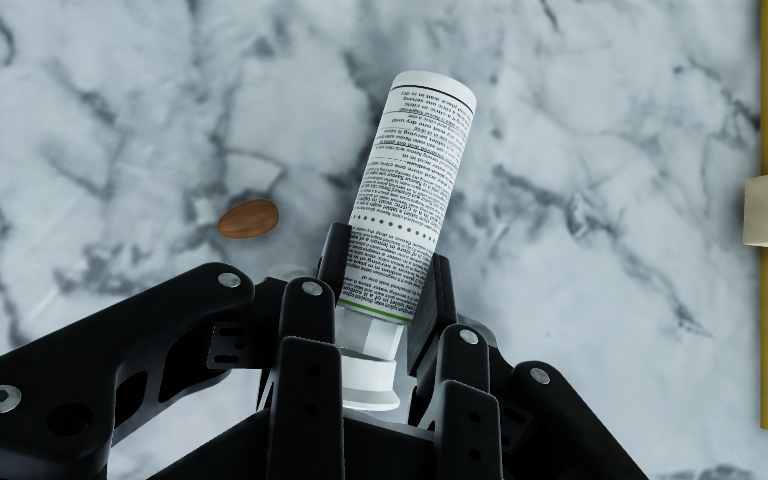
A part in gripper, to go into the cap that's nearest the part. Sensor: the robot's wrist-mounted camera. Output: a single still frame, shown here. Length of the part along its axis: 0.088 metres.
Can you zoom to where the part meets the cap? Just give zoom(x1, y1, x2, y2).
zoom(150, 110, 520, 480)
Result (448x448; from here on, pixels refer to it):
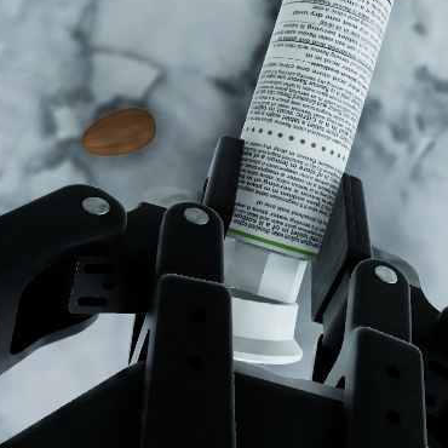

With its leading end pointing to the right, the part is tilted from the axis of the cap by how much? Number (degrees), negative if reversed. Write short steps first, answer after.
Leading end at (251, 289)
50 mm back along its center line: (306, 107)
If it were straight, that would be at (287, 102)
The difference has a component of 19.5 px to the right
At about 3.73 px/mm, that's 19.5 / 3.73 = 5.2 mm
Its rear end leans asin(5.2 / 50) = 6° that way, so its leading end points to the left
So: -6

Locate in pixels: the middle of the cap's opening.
(243, 294)

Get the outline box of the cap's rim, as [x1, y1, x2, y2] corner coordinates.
[196, 284, 291, 304]

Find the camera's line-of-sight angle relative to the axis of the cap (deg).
85

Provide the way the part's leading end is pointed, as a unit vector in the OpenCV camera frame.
[-0.29, 0.95, -0.11]

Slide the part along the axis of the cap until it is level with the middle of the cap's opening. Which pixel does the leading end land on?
(250, 295)
